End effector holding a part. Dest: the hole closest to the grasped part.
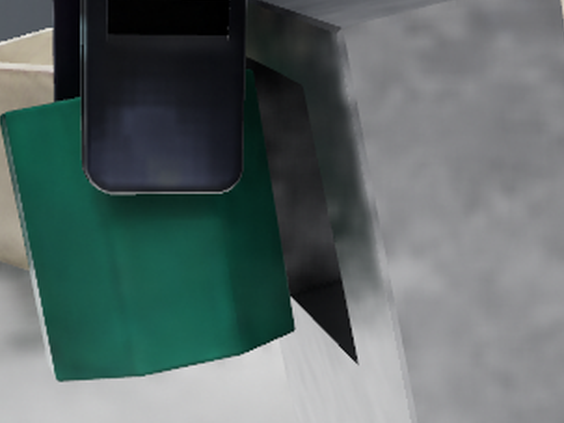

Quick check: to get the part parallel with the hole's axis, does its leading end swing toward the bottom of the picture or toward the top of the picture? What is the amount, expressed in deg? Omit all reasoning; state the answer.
5 degrees up
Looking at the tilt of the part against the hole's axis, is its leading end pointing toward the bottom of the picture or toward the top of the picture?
down
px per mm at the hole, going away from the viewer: 1.4
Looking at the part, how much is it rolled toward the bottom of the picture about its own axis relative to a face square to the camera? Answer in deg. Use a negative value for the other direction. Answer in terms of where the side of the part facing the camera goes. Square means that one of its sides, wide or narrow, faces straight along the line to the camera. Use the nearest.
4
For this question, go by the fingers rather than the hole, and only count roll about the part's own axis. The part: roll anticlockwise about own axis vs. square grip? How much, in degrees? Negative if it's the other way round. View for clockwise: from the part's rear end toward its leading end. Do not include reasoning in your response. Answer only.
6
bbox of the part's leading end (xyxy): [231, 67, 299, 332]
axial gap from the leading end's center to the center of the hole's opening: 3 mm
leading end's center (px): (264, 199)
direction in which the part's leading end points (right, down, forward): [0.96, -0.18, 0.21]
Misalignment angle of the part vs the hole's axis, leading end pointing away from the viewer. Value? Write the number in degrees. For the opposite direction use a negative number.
2
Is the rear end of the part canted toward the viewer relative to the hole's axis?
yes
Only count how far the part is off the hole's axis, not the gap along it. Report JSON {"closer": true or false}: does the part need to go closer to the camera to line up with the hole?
{"closer": true}
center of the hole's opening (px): (294, 200)
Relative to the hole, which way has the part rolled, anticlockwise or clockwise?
anticlockwise
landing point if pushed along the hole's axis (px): (280, 195)
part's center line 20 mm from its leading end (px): (138, 222)
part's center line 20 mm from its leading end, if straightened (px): (140, 233)
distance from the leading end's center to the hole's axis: 9 mm
